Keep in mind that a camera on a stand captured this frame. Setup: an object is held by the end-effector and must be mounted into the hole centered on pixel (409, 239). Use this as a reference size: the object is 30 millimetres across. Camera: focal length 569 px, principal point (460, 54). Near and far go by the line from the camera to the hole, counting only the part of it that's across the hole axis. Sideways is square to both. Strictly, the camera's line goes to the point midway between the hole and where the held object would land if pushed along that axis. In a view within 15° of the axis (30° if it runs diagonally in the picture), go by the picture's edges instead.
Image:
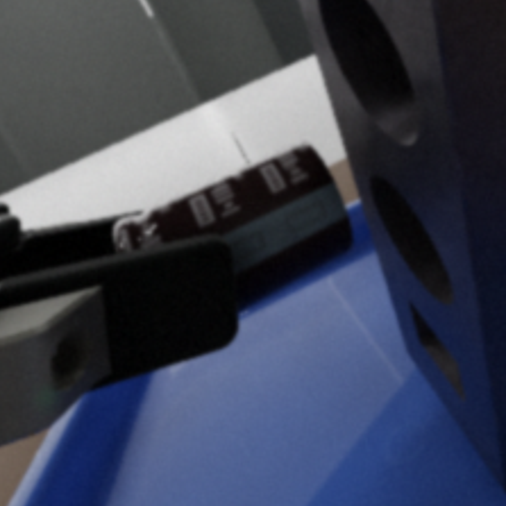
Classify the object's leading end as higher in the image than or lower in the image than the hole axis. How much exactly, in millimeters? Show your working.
Leading end at (327, 194), hole at (409, 239)
Gap along the axis ≈ 9.7 mm
Pushed straight in, it lands at (361, 174)
Its miss has a component of 80.1 px toward the top of the picture
Scale that way ≈ 4.08 px/mm
Offset = 80.1 / 4.08 = 19.6 mm
Answer: Higher, 19.6 mm

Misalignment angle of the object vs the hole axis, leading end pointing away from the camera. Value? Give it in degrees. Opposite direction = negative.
3

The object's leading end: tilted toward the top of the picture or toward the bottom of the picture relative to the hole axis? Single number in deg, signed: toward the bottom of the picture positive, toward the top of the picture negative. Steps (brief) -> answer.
Leading end at (327, 194)
20 mm back along its center line: (248, 233)
If it were straight, that would be at (251, 239)
The difference has a component of 6.3 px toward the top of the picture
At about 4.27 px/mm, that's 6.3 / 4.27 = 1.5 mm
Its tail end leans asin(1.5 / 20) = 4° that way, so its leading end points toward the bottom of the picture
Answer: 4

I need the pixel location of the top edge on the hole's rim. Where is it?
(372, 175)

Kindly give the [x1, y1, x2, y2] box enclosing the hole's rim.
[370, 175, 453, 304]

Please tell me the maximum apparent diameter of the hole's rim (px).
151 px

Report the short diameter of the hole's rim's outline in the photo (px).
34 px

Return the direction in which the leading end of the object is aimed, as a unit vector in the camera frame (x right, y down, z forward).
[0.81, -0.34, 0.48]

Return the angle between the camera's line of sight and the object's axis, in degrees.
79°

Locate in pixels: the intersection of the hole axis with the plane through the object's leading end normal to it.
(374, 263)

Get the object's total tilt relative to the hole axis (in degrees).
5°
